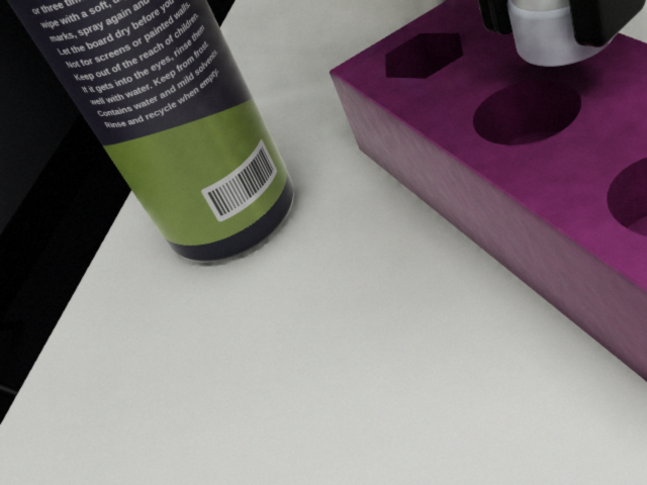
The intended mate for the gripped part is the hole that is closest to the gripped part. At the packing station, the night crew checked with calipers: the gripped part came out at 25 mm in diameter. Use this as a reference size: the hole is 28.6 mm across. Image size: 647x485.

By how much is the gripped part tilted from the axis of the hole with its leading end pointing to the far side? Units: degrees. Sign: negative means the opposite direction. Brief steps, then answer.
Leading end at (565, 38)
10 mm back along its center line: (559, 4)
If it were straight, that would be at (560, 4)
The difference has a component of 0.0 px to the near side
At about 1.95 px/mm, that's 0.0 / 1.95 = 0.0 mm
Its back end leans asin(0.0 / 10) = 0° that way
Answer: 0
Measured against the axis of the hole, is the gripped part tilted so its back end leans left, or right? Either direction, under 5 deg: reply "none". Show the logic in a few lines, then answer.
Leading end at (565, 38)
10 mm back along its center line: (559, 4)
If it were straight, that would be at (560, 4)
The difference has a component of 0.5 px left
At about 4.21 px/mm, that's 0.5 / 4.21 = 0.1 mm
Its back end leans asin(0.1 / 10) = 1° that way, so its leading end points right
Answer: none
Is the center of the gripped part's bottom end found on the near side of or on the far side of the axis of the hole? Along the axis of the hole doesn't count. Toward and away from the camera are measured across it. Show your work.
Leading end at (565, 38), hole at (525, 111)
Gap along the axis ≈ 13.9 mm
Pushed straight in, it lands at (572, 83)
Its miss has a component of 17.3 px to the far side
Scale that way ≈ 2.11 px/mm
Offset = 17.3 / 2.11 = 8.2 mm
Answer: Far side
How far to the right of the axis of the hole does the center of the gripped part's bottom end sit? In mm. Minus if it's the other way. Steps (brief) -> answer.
Leading end at (565, 38), hole at (525, 111)
Gap along the axis ≈ 13.9 mm
Pushed straight in, it lands at (572, 83)
Its miss has a component of 50.9 px right
Scale that way ≈ 3.88 px/mm
Offset = 50.9 / 3.88 = 13.1 mm
Answer: 13.1
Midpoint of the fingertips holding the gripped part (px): (564, 19)
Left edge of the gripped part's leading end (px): (516, 51)
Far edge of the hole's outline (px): (521, 82)
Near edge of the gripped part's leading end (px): (571, 64)
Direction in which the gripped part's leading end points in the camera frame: [0.34, 0.70, 0.63]
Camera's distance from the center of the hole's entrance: 22.0 cm
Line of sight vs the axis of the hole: 55 deg
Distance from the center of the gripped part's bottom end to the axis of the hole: 15.5 mm
